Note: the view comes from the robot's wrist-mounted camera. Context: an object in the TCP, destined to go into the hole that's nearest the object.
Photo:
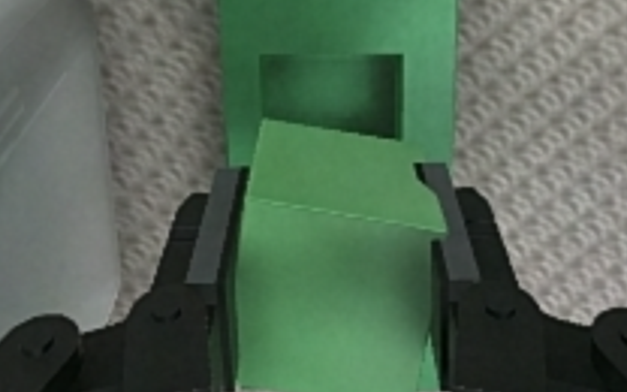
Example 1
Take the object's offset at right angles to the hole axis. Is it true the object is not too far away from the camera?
No

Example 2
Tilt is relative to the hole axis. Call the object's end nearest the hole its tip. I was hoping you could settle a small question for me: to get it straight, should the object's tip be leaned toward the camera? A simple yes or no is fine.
Yes

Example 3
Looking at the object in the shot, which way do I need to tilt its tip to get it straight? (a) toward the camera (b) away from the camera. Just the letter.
a

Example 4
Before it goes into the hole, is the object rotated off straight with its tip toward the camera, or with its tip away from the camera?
It's rotated with its tip away from the camera.

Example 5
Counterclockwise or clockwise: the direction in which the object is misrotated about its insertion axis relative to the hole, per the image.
clockwise

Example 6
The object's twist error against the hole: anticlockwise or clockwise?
The twist error is clockwise.

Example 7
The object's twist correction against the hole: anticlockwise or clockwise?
The twist correction is anticlockwise.

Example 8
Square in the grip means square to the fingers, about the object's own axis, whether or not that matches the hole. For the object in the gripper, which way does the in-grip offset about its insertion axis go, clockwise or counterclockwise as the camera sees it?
clockwise

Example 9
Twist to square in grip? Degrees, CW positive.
-11°

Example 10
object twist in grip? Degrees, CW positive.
+11°
